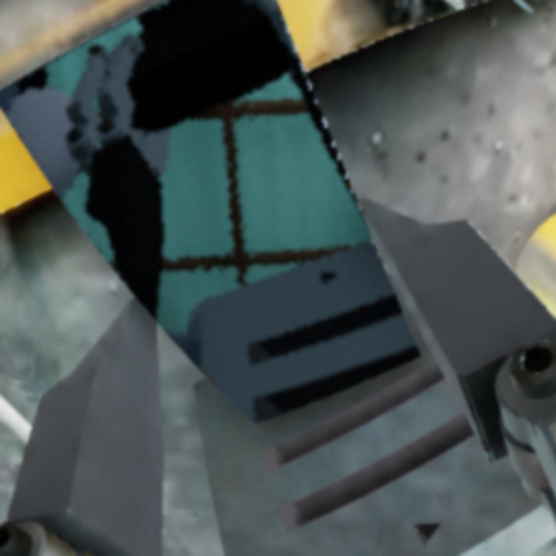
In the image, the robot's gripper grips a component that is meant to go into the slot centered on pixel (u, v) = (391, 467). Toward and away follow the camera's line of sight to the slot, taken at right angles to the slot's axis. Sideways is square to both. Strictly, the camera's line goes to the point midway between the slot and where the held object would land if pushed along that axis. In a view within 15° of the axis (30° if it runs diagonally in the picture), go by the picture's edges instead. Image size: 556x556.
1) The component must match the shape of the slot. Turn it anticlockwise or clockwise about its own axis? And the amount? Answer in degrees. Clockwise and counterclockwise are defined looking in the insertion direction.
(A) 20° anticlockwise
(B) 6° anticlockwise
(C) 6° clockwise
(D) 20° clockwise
B
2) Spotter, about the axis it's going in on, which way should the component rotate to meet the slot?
Counterclockwise
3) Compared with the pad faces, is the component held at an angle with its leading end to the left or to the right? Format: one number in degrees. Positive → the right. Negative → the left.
0
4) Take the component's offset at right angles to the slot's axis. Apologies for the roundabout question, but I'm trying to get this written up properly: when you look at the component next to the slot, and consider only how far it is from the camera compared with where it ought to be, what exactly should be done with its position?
Move it closer to the camera
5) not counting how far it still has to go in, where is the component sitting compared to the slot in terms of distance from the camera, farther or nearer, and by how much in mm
farther, 28.0 mm
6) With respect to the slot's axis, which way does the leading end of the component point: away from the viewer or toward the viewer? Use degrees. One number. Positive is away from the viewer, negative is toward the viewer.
+6
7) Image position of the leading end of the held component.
x=335, y=389
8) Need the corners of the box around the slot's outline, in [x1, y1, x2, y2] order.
[289, 401, 495, 527]
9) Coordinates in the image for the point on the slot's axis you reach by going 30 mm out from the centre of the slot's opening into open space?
x=346, y=409
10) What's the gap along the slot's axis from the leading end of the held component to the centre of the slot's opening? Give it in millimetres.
6.0 mm
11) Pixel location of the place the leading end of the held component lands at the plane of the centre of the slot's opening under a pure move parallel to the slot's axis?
x=343, y=401
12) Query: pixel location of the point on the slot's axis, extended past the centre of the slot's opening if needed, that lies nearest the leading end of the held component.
x=383, y=458
